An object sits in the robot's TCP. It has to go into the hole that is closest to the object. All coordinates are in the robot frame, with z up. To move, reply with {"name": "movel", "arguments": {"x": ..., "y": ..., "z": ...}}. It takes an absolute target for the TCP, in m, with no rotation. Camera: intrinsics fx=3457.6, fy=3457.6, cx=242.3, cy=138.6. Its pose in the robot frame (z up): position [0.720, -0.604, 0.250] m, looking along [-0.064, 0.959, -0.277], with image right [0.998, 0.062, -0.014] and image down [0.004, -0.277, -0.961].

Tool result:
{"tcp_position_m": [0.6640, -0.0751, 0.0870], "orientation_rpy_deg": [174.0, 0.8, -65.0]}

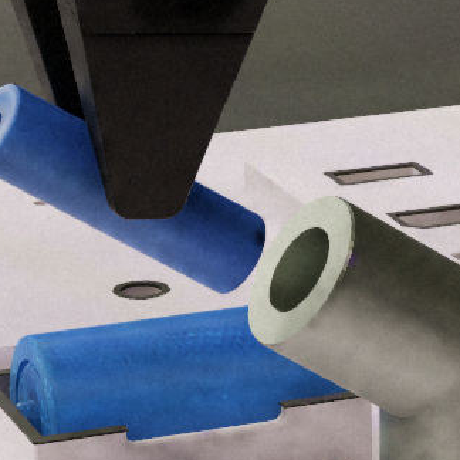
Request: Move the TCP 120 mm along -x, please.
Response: {"name": "movel", "arguments": {"x": 0.5440, "y": -0.0751, "z": 0.0870}}

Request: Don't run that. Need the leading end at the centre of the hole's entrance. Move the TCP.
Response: {"name": "movel", "arguments": {"x": 0.6731, "y": -0.0685, "z": 0.0825}}
